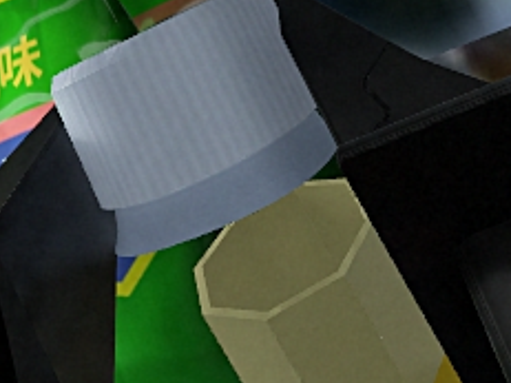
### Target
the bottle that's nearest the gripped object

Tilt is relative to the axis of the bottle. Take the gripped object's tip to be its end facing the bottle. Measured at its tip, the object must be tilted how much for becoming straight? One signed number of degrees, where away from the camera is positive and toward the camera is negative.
+13°
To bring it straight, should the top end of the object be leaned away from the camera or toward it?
Lean it 13 degrees toward the camera.
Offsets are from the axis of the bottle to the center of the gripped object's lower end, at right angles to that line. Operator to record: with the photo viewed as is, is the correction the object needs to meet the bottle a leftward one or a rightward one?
Rightward
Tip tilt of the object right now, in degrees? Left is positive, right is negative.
+5°
